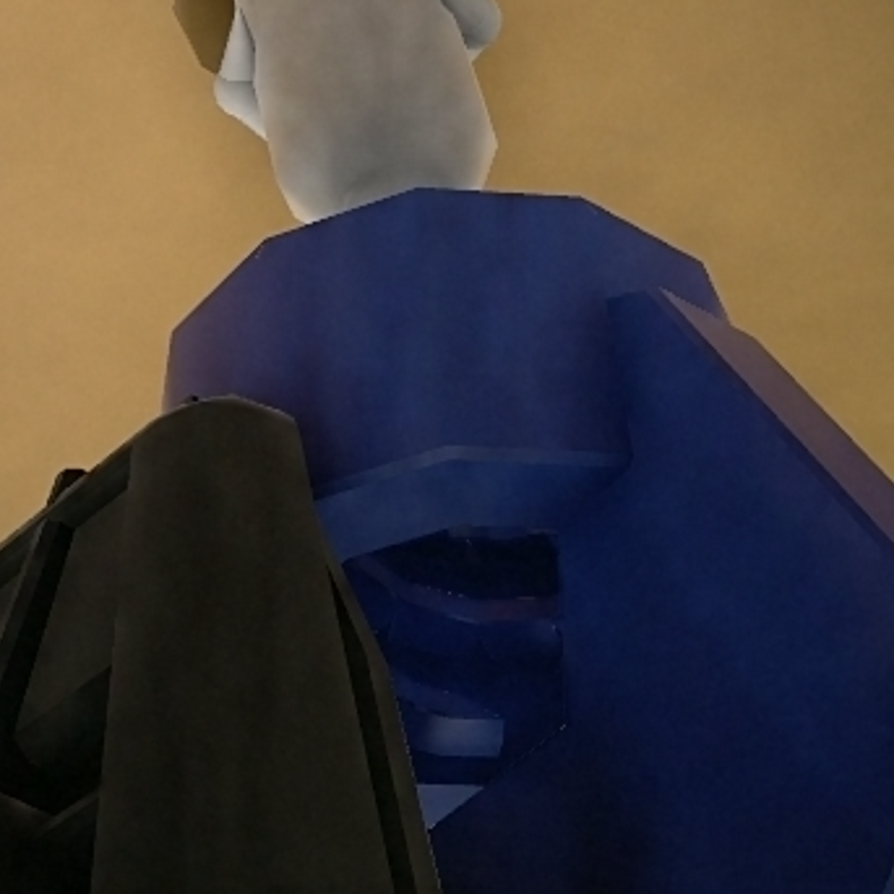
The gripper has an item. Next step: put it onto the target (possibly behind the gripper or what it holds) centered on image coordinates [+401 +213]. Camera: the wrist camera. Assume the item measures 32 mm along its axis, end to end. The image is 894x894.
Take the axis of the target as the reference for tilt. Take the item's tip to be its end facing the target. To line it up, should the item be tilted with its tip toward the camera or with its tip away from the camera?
Tilt it 2° with its tip toward the camera.
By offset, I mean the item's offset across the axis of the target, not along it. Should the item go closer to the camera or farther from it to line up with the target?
Farther
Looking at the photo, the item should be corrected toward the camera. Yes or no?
No
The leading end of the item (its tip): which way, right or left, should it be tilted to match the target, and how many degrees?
Left, 7°
